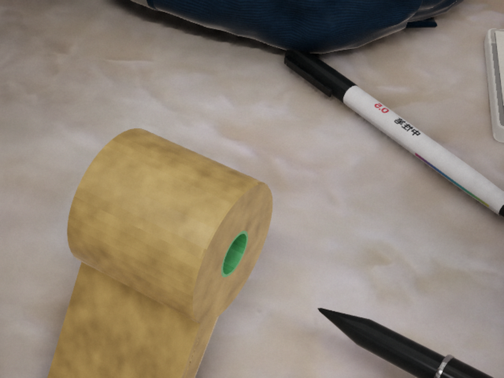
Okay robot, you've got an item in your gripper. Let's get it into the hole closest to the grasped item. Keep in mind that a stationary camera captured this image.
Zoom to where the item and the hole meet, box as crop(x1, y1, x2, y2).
crop(200, 138, 440, 378)
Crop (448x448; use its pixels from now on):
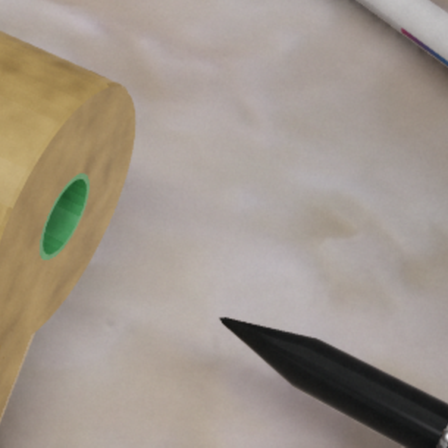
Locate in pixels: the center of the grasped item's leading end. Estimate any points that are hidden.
(219, 318)
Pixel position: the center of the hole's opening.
(65, 216)
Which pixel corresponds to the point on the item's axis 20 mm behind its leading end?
(329, 375)
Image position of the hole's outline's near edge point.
(52, 210)
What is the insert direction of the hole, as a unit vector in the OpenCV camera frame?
[-0.86, -0.38, 0.34]
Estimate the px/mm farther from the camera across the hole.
2.1
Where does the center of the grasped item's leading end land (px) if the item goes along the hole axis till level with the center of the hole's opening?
(68, 243)
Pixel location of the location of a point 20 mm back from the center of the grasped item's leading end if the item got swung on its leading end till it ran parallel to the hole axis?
(334, 374)
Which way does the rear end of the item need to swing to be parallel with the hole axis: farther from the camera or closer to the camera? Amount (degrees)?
9 deg farther
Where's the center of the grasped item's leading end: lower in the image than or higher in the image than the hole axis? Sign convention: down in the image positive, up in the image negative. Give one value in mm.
4
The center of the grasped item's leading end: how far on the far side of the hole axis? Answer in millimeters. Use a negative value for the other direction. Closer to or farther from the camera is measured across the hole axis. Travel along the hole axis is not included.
7
